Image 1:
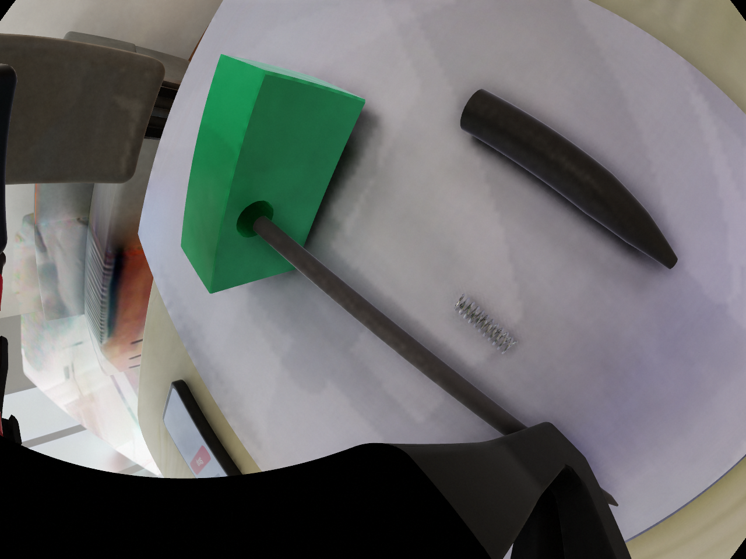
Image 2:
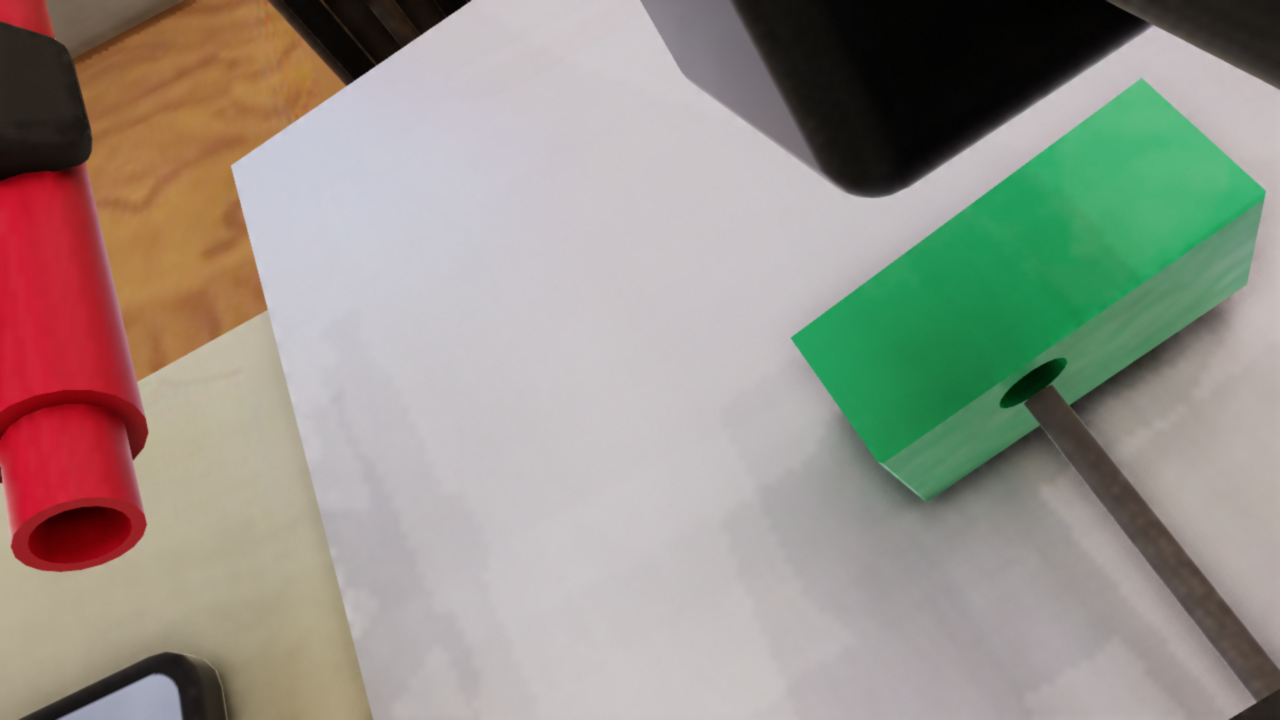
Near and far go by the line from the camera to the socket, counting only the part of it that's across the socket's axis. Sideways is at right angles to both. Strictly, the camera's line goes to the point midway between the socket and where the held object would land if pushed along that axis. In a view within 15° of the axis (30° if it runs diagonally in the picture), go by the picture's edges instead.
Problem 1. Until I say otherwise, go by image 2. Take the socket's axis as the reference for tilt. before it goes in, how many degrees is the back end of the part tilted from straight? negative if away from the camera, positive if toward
-8°
